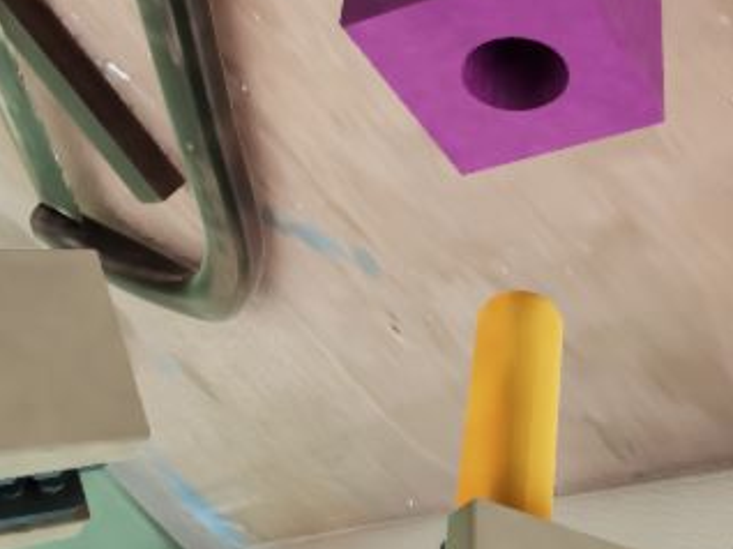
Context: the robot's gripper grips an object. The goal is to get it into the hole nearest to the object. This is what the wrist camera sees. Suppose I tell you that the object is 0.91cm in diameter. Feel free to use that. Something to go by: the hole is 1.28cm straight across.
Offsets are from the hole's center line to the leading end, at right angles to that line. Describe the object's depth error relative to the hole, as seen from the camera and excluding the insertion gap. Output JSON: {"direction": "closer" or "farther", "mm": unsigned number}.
{"direction": "farther", "mm": 3.0}
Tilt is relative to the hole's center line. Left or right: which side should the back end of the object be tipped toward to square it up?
Right
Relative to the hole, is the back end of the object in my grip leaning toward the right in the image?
No
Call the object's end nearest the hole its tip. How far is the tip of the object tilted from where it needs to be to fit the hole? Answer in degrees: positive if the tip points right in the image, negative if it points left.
+1.9°
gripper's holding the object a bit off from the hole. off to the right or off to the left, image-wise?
to the right
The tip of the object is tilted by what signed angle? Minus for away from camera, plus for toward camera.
-5.7°
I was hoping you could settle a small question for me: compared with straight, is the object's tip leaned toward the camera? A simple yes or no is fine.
No
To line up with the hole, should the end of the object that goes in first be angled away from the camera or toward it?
toward
